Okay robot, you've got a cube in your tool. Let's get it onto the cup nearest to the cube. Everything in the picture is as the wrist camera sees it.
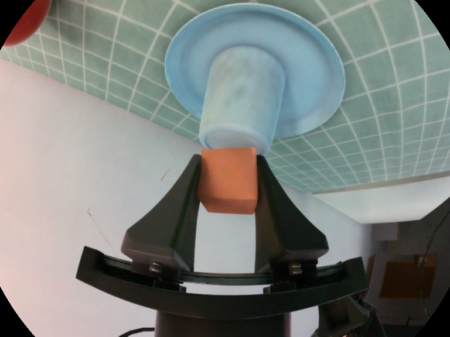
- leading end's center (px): (230, 162)
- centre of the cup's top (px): (233, 145)
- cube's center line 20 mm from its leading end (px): (229, 188)
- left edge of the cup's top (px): (198, 138)
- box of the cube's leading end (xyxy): [200, 147, 256, 173]
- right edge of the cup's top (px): (268, 153)
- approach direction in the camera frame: [0.20, -0.93, 0.31]
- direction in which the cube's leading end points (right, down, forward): [0.04, -0.88, 0.47]
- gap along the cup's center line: 15.2 mm
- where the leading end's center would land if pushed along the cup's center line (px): (234, 143)
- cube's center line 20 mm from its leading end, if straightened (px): (224, 188)
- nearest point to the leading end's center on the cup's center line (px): (230, 163)

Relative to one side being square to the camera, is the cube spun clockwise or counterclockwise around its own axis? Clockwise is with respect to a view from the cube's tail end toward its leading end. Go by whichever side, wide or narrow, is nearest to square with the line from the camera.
counterclockwise

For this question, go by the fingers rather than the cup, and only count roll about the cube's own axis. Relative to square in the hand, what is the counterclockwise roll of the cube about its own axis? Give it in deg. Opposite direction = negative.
8

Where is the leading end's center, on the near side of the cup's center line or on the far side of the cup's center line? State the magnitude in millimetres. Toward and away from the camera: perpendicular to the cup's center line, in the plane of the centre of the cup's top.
near side, 3.9 mm

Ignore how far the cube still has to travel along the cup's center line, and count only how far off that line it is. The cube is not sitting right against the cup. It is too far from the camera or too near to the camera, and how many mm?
Too near to the camera, by 3.9 mm.

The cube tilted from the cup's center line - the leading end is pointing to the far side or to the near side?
far side

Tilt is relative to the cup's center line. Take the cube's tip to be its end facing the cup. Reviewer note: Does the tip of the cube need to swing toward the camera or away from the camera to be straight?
The tip needs to swing 10° toward the camera.
